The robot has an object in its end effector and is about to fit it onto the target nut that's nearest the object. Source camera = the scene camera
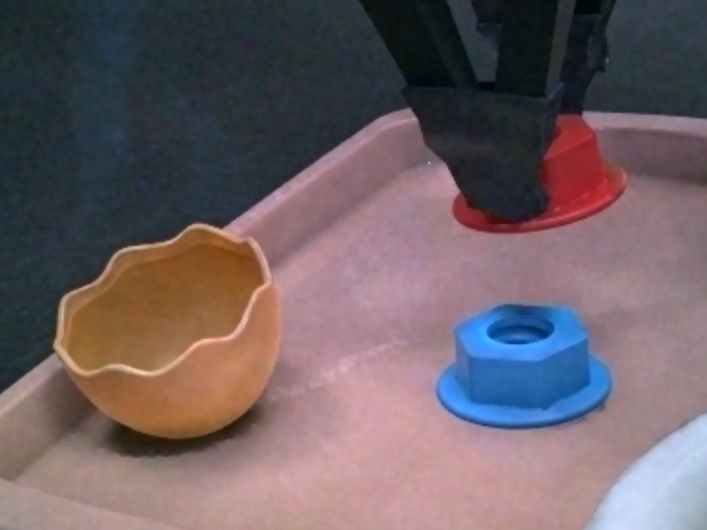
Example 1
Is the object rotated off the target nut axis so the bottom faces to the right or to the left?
Right
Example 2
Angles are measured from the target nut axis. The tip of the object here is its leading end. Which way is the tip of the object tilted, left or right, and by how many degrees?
Right, 7 degrees
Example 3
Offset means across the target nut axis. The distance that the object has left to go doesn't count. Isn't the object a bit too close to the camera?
No
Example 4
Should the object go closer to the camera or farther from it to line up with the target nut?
Closer
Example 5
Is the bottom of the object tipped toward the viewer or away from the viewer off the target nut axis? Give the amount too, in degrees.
Toward, 1°
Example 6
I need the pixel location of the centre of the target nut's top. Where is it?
(520, 329)
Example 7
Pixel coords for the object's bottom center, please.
(540, 199)
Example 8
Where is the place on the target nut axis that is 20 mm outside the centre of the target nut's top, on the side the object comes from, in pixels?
(514, 234)
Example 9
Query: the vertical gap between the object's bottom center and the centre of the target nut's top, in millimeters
22 mm
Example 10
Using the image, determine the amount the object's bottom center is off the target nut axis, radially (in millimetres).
13 mm
